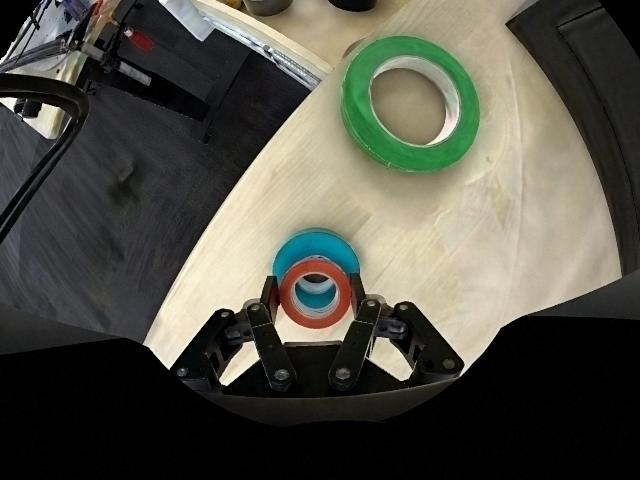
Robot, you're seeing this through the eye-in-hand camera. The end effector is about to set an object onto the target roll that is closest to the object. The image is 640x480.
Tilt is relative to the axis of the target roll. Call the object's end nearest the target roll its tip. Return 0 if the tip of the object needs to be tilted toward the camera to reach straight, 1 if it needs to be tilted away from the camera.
0

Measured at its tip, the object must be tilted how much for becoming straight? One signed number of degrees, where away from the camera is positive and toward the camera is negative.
-12°

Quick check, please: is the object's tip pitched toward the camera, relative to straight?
No

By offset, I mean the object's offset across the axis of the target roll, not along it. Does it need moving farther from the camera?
No.

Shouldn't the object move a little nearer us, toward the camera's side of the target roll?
Yes
